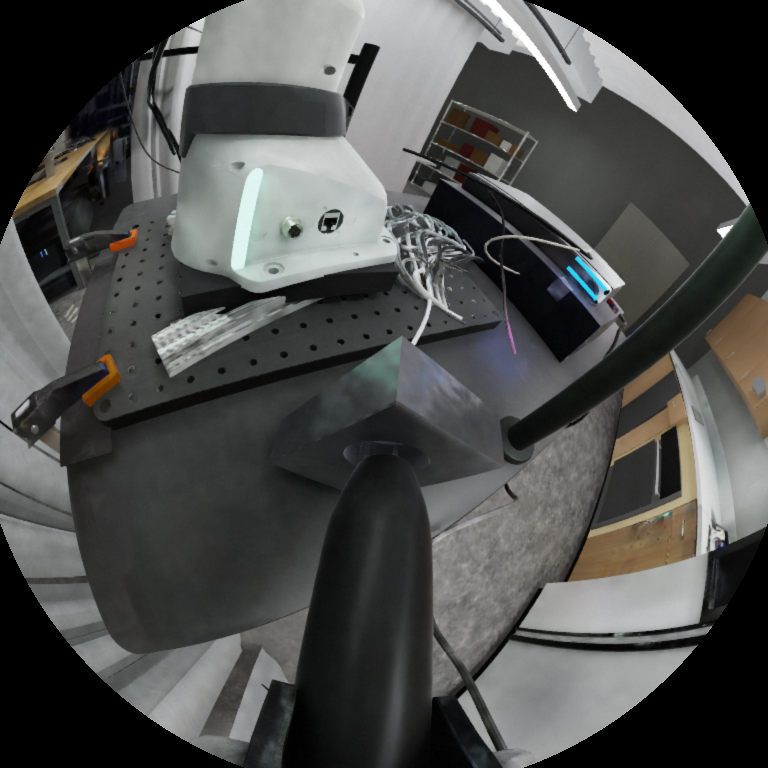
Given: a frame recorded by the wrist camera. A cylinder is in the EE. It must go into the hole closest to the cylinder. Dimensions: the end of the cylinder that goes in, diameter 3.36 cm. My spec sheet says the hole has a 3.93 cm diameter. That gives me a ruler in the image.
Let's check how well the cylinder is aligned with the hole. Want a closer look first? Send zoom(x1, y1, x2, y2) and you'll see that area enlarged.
zoom(150, 350, 560, 760)
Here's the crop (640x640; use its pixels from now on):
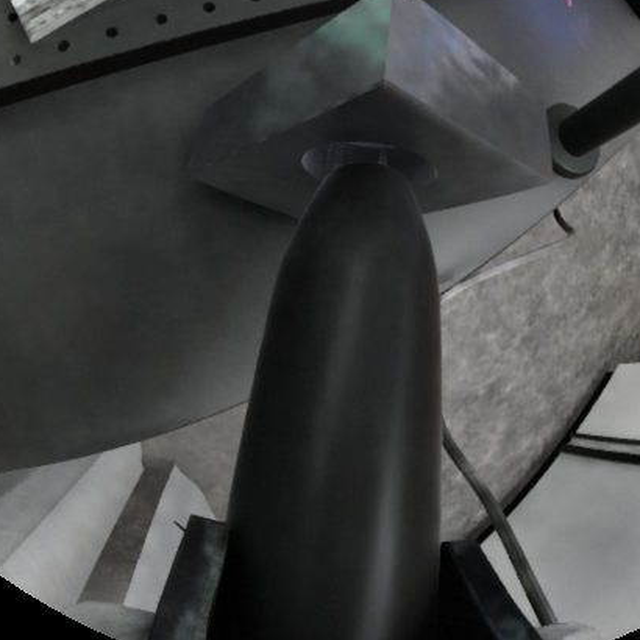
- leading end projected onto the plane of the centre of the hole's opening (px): [368, 171]
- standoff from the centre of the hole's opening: 0.5 cm
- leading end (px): [366, 187]
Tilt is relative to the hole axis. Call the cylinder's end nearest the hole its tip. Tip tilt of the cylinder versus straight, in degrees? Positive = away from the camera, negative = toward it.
+21°
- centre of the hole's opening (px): [369, 171]
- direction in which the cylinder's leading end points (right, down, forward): [0.08, -0.54, 0.84]
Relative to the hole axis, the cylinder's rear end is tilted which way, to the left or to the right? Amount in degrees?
right, 1 deg
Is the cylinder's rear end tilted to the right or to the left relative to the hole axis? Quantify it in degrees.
right, 1 deg
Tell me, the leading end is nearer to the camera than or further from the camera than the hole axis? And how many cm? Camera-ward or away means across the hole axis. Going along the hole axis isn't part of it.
0.0 cm
